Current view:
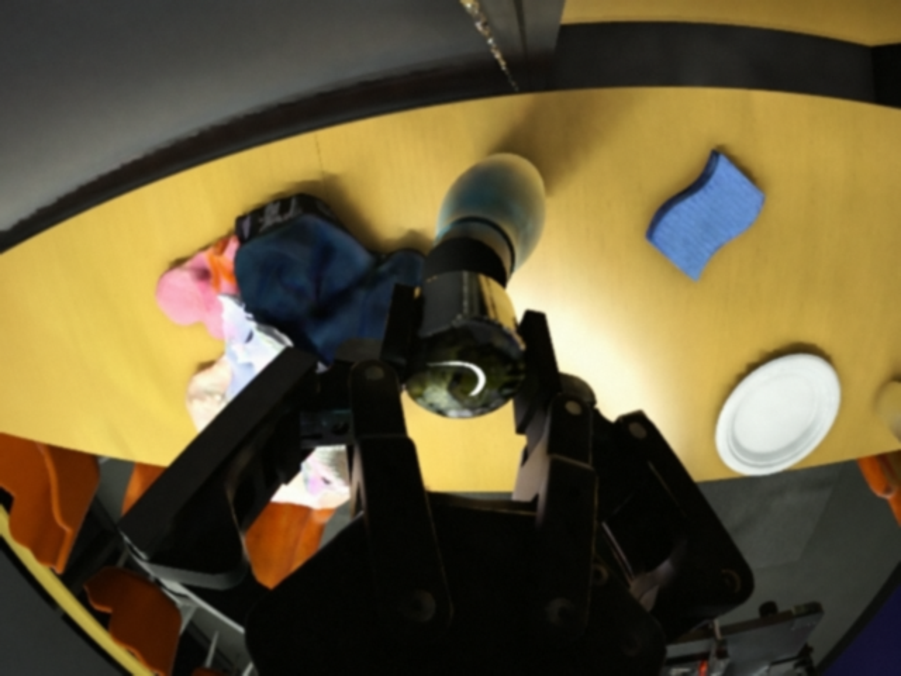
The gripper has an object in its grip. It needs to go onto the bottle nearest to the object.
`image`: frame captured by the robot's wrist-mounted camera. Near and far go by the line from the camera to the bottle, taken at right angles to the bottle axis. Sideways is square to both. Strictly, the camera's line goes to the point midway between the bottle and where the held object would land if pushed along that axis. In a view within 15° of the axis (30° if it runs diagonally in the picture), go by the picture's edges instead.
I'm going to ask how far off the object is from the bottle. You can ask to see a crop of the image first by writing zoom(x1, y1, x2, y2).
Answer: zoom(330, 130, 570, 370)
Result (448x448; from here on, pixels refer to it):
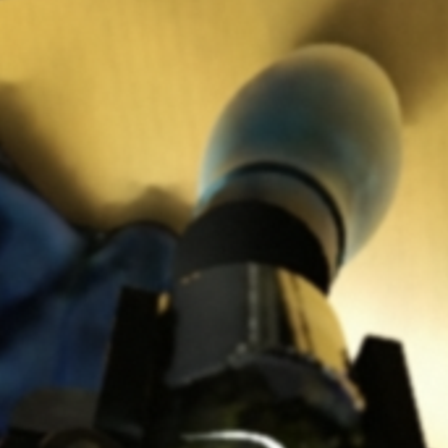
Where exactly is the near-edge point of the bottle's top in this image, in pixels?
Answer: [280, 206]
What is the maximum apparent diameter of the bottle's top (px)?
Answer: 163
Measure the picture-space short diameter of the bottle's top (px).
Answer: 150
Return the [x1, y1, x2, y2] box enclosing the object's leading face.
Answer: [136, 261, 344, 438]
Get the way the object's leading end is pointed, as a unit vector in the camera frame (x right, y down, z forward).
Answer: [-0.05, -0.56, 0.82]
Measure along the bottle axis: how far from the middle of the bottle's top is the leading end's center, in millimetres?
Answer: 21 mm
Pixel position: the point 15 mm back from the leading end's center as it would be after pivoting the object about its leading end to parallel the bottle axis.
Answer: [227, 390]
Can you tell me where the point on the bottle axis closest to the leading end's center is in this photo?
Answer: [231, 316]
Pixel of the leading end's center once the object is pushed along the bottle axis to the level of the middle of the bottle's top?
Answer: [257, 314]
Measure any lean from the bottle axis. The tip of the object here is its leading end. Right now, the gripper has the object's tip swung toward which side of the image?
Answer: Left
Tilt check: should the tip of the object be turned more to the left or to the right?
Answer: right
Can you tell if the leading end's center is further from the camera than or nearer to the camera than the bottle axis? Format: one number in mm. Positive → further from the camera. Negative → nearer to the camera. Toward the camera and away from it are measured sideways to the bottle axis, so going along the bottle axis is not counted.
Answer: 7
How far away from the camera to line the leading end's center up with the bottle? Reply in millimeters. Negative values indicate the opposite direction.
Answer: -7
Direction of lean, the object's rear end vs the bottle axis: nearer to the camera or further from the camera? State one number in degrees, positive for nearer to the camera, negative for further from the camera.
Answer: -3
